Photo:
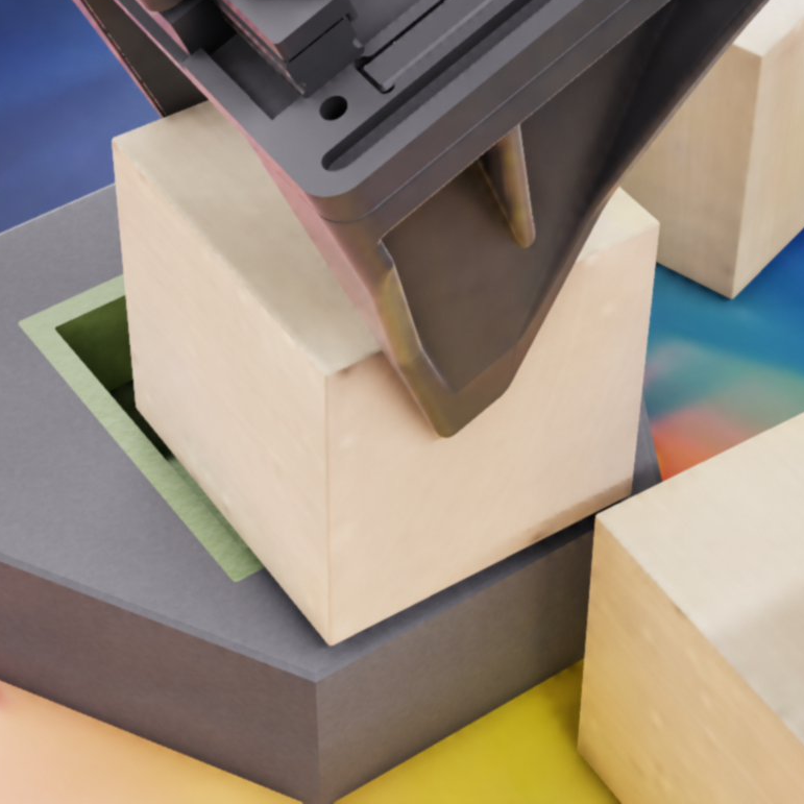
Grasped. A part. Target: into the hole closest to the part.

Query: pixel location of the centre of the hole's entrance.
[290, 362]

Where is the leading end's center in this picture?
[378, 450]

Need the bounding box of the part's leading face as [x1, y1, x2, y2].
[134, 280, 632, 648]

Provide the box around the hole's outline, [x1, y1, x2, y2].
[53, 199, 536, 550]

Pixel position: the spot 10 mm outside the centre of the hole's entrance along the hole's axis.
[288, 320]

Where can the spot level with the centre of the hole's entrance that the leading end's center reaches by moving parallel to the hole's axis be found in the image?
[378, 460]

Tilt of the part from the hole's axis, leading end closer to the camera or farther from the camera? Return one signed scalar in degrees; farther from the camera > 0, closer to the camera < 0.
-1

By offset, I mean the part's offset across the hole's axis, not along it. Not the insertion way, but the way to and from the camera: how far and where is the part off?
23 mm too close to the camera

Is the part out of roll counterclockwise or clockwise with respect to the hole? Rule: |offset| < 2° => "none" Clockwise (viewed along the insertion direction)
none

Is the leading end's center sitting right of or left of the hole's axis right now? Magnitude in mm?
14 mm right

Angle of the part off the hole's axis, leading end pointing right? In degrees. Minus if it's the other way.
-1
